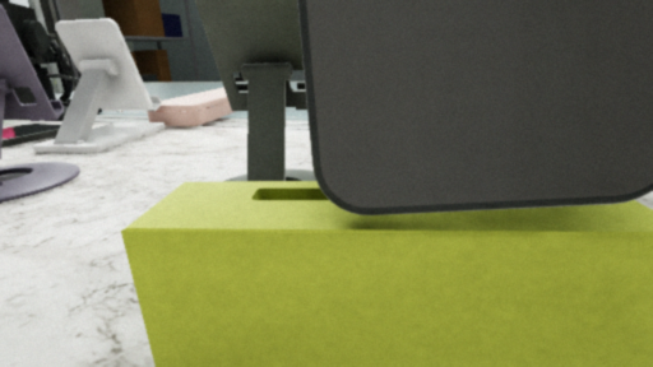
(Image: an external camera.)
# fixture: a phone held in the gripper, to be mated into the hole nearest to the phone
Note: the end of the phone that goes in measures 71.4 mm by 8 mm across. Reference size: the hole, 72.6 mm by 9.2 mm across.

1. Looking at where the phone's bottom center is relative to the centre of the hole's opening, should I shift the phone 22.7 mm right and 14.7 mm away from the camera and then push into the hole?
No. That move goes the wrong way. Swing the phone's upper end 6° right and 9° toward the camera, pivoting on its bottom. Twist it 3° counterclockwise, as seen from its upper end. Move the phone 22.7 mm left and 14.7 mm away from the camera. Then push it straight in.

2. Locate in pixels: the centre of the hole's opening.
(384, 193)

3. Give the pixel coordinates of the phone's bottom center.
(481, 207)

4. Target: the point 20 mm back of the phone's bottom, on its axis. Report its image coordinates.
(480, 113)

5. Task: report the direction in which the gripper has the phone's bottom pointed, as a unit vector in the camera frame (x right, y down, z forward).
[0.08, 0.98, 0.17]

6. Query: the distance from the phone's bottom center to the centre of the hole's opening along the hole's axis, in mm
4.5

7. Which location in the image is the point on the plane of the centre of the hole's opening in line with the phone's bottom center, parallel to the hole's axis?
(479, 226)
